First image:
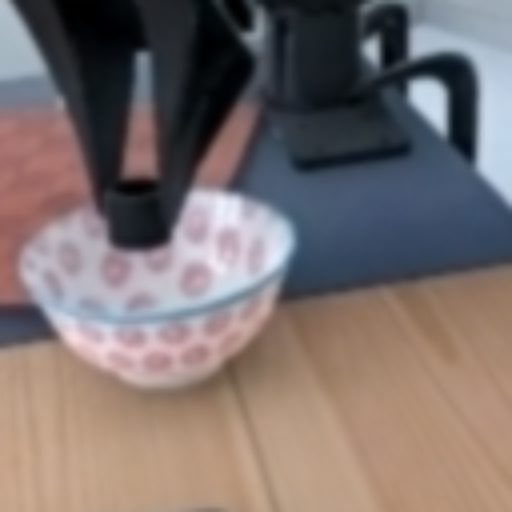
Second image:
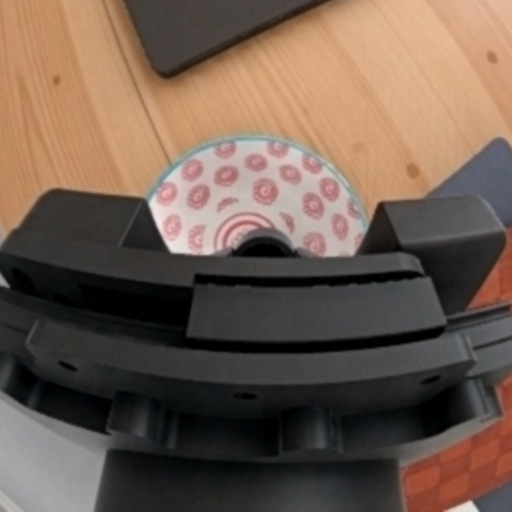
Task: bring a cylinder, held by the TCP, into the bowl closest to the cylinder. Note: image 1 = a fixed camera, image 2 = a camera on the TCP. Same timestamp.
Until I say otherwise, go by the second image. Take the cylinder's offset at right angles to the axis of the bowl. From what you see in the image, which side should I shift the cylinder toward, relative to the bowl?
The left
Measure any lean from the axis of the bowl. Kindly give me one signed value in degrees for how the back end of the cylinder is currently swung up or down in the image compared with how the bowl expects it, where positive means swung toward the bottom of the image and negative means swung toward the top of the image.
+6.8°
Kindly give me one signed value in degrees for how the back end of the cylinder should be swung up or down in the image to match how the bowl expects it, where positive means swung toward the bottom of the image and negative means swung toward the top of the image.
-6.8°
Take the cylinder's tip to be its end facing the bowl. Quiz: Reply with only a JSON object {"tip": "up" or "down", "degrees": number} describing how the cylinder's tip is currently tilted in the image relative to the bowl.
{"tip": "up", "degrees": 6.8}
